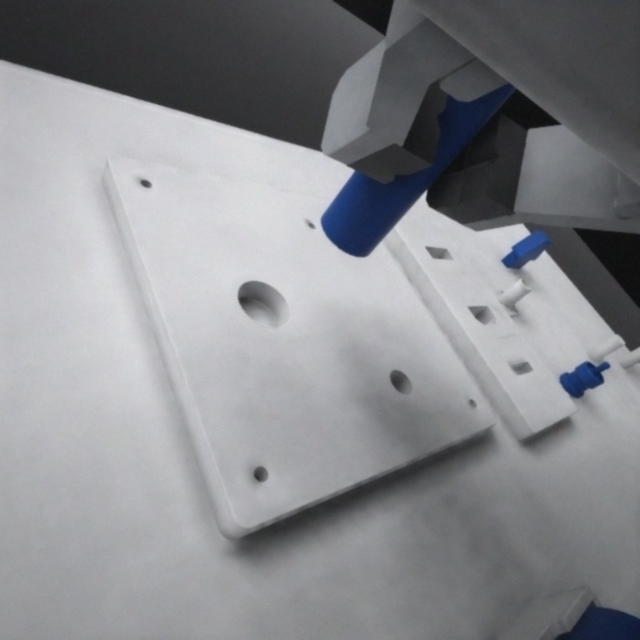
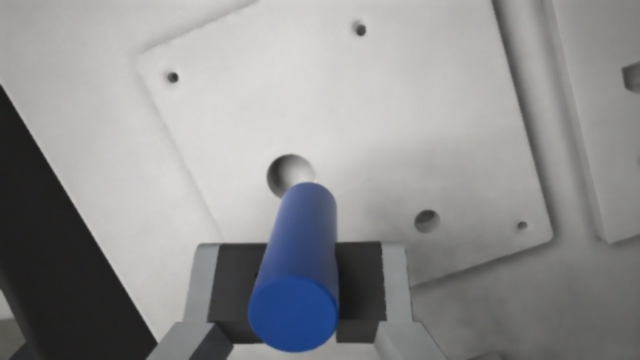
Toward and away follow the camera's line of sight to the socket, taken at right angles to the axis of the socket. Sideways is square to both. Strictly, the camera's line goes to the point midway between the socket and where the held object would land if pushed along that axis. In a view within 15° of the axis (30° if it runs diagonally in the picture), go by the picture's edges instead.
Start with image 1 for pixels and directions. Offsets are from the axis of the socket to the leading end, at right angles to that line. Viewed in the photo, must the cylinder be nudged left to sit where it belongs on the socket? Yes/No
Yes
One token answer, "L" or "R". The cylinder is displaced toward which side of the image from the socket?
R
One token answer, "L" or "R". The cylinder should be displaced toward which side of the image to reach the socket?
L
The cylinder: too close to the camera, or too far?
Too far
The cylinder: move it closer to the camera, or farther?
Closer
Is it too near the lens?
No
